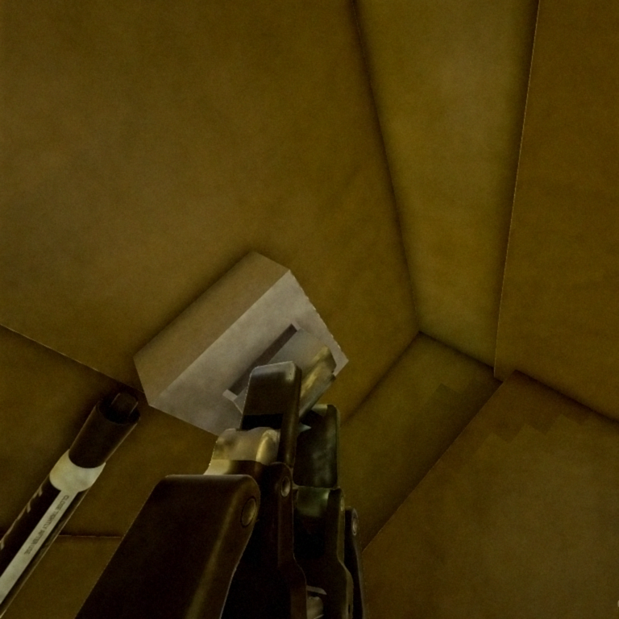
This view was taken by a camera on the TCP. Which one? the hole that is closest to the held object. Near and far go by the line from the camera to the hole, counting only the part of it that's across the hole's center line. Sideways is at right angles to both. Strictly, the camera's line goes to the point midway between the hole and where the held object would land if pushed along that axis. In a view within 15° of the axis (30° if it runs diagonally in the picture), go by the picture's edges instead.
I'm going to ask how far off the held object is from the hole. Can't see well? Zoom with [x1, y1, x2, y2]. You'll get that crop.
[200, 260, 390, 450]
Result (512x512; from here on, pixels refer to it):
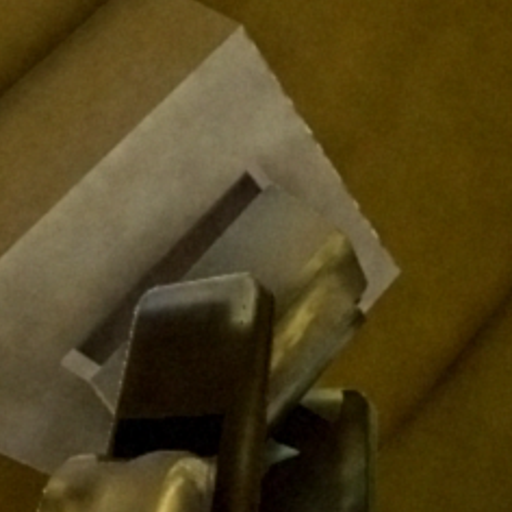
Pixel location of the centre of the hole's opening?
(223, 315)
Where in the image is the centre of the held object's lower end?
(237, 328)
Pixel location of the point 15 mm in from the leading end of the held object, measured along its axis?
(290, 377)
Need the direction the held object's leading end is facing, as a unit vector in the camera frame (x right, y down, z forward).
[-0.64, -0.38, 0.67]
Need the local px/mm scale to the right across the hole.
5.6
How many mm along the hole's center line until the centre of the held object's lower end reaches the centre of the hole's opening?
2 mm
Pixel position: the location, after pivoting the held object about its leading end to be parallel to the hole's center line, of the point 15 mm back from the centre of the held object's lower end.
(287, 379)
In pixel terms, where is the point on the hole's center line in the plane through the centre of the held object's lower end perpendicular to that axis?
(230, 322)
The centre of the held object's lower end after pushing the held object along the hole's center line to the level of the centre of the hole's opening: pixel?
(230, 321)
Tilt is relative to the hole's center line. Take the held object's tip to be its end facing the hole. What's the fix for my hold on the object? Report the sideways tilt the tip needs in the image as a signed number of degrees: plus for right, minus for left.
2°
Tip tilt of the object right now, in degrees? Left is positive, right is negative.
+2°
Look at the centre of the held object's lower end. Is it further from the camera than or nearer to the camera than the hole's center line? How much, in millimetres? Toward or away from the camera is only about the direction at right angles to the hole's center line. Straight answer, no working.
Further, 3 mm
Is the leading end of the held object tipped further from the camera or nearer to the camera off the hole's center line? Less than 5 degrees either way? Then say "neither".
neither
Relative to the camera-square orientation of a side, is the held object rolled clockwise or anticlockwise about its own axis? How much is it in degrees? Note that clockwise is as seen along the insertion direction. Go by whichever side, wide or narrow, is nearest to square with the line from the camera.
0 degrees
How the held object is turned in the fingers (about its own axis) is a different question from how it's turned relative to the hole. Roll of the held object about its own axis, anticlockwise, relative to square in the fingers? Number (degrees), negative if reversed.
0
